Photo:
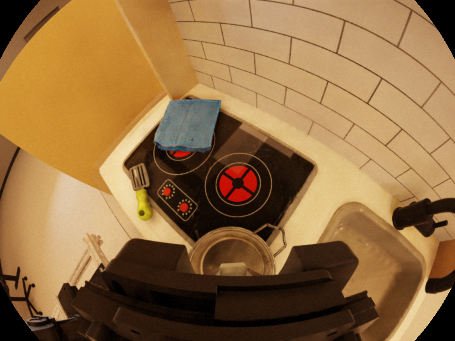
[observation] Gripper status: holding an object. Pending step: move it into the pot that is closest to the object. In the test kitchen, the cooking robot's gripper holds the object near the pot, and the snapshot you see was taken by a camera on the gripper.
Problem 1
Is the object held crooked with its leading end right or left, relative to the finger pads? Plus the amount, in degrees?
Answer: Unclear from this view: probably between 7 deg left and 22 deg right. I'd look again from closer, or from another side.
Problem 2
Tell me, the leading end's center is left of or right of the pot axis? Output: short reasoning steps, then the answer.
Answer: Leading end at [233, 274], pot at [228, 272]
Gap along the axis ≈ 12.6 mm
Pushed straight in, it lands at [235, 271]
Its miss has a component of 6.2 px right
Scale that way ≈ 0.94 px/mm
Offset = 6.2 / 0.94 = 6.6 mm
Answer: Right
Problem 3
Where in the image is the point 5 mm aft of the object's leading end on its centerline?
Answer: [233, 275]
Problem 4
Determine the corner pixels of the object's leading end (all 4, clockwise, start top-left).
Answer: [220, 263], [244, 261], [246, 284], [222, 285]
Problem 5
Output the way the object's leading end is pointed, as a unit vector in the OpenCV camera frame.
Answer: [0.04, 0.36, 0.93]
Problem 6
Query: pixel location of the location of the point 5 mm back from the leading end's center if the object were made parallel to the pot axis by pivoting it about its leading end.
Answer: [232, 275]
